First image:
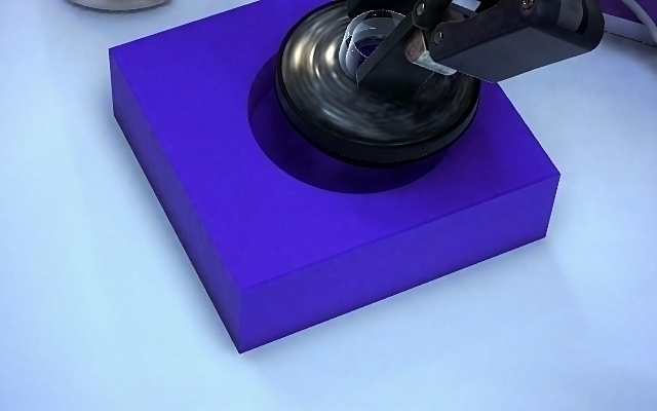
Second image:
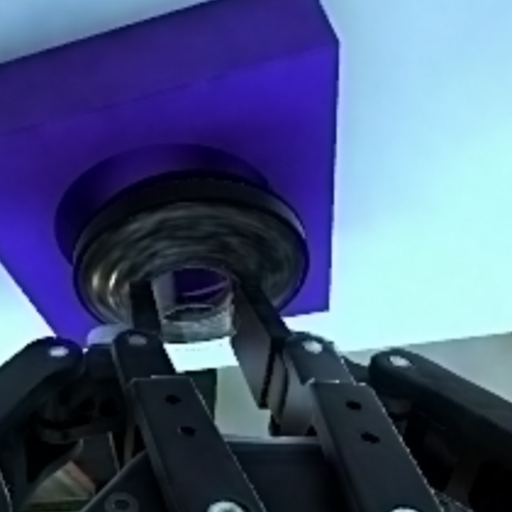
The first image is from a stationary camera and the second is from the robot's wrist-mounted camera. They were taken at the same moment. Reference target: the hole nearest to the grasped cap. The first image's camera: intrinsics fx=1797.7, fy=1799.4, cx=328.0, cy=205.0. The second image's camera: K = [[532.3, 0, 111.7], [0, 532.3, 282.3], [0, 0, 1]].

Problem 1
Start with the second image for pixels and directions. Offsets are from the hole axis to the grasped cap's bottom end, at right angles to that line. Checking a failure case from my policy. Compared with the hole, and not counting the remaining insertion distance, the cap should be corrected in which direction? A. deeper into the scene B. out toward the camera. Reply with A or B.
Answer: A

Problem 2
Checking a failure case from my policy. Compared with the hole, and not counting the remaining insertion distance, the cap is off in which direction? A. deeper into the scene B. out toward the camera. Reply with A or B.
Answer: B

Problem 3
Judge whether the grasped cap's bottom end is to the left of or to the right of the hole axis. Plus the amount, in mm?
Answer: 6.6 mm right

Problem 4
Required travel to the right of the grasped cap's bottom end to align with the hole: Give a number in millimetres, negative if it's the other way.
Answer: -6.6

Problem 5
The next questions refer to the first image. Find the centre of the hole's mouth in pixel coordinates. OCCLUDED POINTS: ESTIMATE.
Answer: [353, 109]

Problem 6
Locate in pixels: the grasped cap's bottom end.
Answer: [375, 96]

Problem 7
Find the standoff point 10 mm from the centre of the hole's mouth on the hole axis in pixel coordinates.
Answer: [355, 92]

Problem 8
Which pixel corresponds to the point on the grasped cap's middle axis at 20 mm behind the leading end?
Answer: [380, 61]

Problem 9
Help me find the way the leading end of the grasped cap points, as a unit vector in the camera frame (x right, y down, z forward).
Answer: [-0.07, 0.60, 0.80]

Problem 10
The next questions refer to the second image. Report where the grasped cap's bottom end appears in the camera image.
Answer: [184, 247]

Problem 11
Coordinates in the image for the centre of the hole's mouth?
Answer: [164, 232]

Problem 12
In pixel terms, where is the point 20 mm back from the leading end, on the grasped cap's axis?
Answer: [190, 293]

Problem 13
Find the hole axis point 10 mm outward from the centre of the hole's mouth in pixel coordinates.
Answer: [166, 253]

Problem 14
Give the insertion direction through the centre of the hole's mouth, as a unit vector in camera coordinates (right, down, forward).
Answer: [0.00, -0.80, 0.60]

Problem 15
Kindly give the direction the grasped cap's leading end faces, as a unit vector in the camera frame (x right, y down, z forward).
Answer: [0.00, -0.79, 0.62]

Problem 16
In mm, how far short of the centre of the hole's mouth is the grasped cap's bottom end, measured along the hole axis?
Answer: 13.2 mm

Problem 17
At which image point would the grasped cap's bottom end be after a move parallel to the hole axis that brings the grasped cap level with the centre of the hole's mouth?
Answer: [181, 219]

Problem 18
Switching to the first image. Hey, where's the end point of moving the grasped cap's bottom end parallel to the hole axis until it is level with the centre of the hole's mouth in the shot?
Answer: [373, 118]
